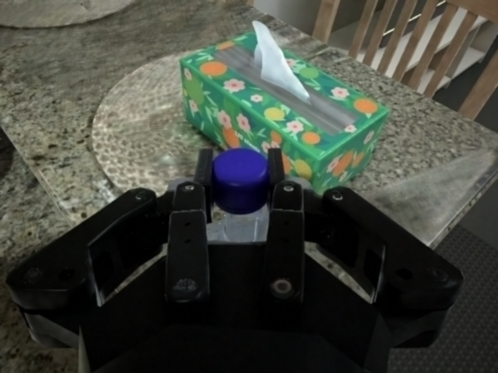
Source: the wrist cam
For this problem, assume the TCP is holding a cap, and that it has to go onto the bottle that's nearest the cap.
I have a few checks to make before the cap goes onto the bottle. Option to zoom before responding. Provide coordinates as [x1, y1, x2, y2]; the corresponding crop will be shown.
[190, 160, 290, 260]
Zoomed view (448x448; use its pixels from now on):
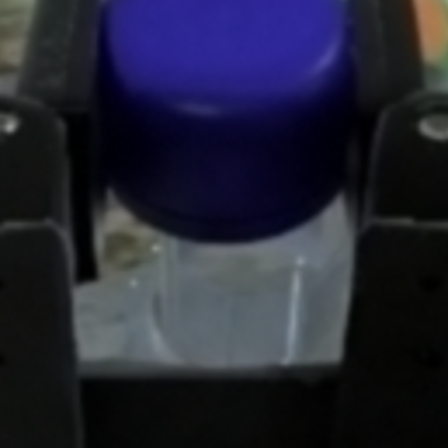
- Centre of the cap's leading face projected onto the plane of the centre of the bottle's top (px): (224,216)
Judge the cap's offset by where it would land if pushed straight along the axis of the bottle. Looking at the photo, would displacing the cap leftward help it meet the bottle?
No
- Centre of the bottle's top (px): (254,226)
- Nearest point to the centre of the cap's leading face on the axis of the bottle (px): (259,161)
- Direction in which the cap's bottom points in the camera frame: [0.01, 0.71, 0.70]
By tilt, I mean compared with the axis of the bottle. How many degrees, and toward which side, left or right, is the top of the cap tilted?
3 degrees, left
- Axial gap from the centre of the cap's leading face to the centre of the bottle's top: 12.7 mm
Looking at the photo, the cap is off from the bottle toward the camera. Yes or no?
No
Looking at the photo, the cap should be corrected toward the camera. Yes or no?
Yes
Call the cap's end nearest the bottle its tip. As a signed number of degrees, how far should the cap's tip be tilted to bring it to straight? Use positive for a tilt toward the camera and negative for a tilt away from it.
-5°
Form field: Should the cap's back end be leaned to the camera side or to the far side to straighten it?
The back end should be leaned 5° to the camera side.
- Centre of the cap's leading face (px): (227,150)
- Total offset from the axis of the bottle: 4.0 mm
